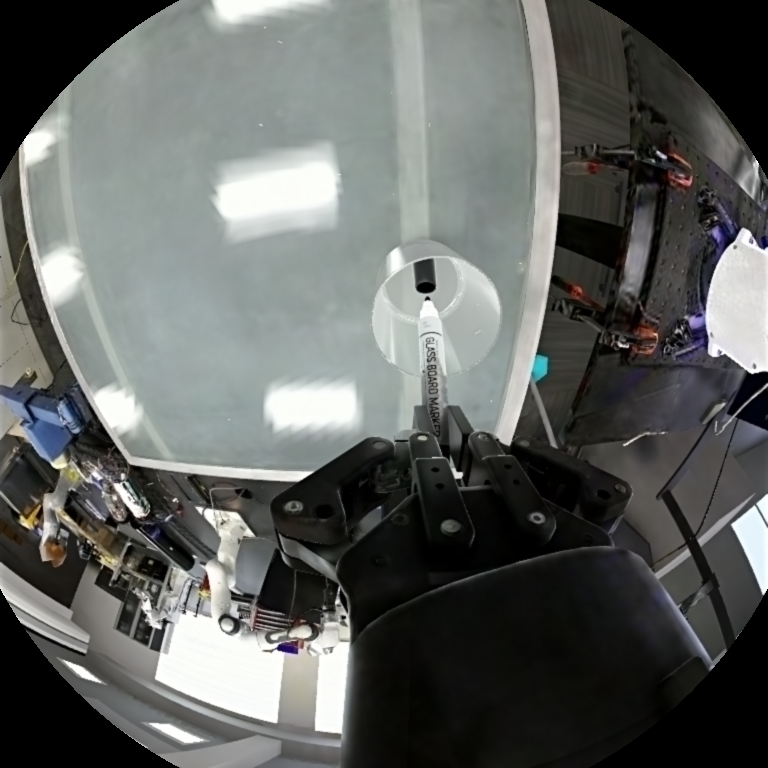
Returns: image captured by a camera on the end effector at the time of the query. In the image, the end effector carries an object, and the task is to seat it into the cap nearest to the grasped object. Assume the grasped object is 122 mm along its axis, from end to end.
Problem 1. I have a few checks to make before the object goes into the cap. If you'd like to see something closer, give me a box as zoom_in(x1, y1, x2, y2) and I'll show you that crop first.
zoom_in(390, 260, 490, 360)
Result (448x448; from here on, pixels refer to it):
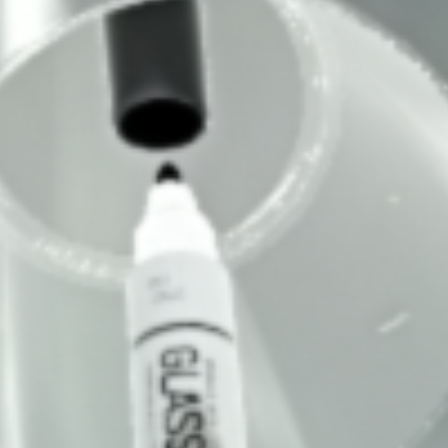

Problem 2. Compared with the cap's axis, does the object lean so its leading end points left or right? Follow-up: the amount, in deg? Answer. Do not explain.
0°

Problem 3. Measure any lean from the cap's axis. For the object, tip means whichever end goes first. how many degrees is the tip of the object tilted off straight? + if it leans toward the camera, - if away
-6°

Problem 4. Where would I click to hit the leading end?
(167, 164)

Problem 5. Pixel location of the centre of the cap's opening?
(161, 123)

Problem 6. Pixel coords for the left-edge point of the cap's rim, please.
(120, 126)

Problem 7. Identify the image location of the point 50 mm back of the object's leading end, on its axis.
(189, 428)

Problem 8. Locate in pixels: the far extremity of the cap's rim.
(163, 147)

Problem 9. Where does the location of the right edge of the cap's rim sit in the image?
(202, 120)

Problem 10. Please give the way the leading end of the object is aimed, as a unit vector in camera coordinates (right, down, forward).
[0.02, -0.90, 0.43]

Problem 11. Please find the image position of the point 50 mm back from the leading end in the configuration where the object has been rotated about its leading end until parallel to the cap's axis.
(187, 445)

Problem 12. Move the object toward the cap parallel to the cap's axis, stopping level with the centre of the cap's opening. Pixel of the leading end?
(164, 129)

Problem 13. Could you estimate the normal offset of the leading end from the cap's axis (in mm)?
2 mm
